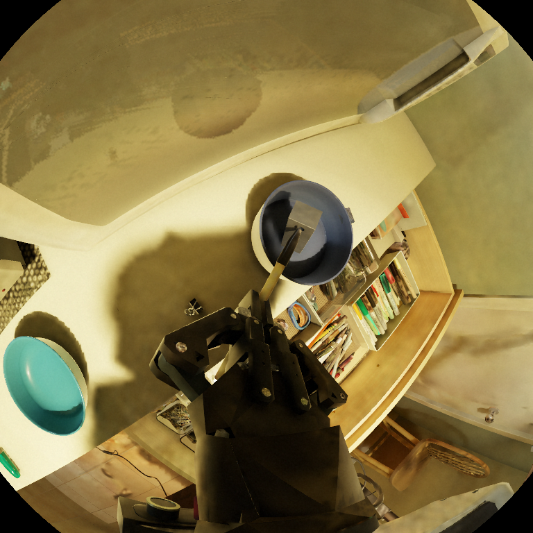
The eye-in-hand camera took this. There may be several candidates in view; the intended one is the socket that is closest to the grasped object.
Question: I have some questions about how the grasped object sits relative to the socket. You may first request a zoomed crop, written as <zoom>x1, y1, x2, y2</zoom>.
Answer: <zoom>250, 200, 350, 300</zoom>
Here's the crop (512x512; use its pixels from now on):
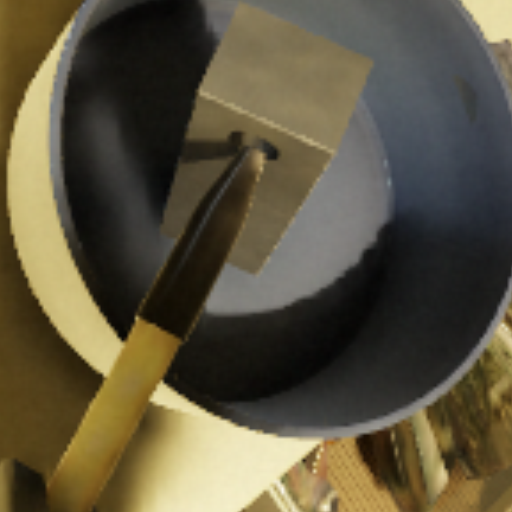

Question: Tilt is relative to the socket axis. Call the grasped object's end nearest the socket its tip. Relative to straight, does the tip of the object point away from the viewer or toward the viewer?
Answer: toward

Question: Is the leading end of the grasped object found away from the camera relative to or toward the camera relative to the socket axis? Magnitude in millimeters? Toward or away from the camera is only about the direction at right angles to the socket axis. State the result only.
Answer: Toward, 2 mm

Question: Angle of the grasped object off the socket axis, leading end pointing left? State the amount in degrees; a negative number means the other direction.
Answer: -4

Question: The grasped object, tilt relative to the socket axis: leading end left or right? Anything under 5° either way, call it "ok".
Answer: ok
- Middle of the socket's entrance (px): [254, 145]
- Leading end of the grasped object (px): [254, 150]
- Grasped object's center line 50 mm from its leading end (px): [112, 418]
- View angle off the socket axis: 67°
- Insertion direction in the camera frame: [0.42, -0.89, 0.19]
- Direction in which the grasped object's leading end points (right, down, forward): [0.47, -0.88, 0.07]
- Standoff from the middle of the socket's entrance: 2 mm
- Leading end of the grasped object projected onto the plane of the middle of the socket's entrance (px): [258, 142]
